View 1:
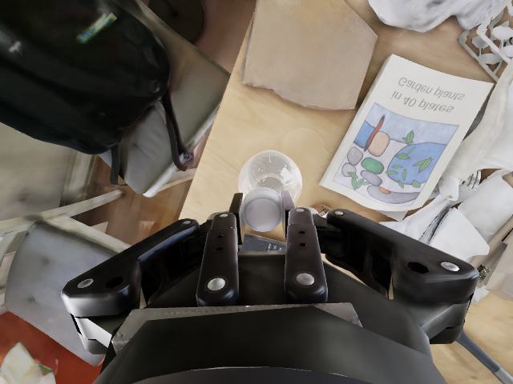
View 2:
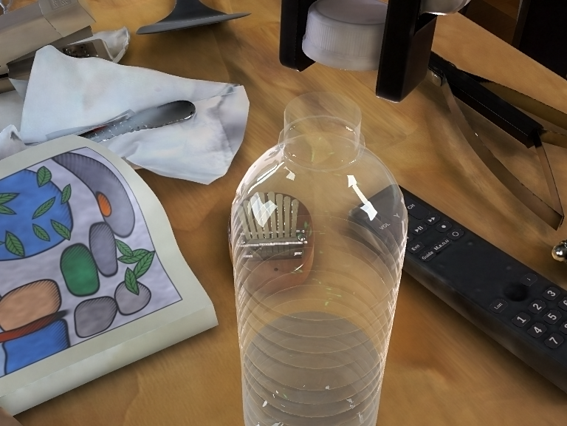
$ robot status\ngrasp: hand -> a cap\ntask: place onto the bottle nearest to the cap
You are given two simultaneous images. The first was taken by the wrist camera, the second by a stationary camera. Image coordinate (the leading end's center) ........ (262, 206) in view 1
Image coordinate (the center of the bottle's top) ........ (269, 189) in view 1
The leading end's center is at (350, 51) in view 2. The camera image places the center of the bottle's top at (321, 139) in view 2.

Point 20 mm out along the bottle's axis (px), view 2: (324, 85)
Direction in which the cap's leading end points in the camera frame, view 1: [0.02, -0.36, 0.93]
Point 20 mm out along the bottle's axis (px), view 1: (269, 194)

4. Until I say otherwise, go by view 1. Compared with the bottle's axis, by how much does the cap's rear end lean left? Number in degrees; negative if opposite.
-2

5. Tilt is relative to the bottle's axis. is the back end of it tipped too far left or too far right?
right
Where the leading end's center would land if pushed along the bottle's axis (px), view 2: (344, 134)
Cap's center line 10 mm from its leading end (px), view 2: (355, 17)

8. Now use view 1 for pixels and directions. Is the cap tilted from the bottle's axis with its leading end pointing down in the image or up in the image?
Up

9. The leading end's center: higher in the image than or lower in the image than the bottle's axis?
Lower

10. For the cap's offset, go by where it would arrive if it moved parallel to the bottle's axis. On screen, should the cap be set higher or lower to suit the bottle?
higher
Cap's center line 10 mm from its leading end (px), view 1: (263, 212)
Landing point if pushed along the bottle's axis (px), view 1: (264, 197)

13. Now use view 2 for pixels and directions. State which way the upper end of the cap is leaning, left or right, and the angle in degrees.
Right, 3 degrees
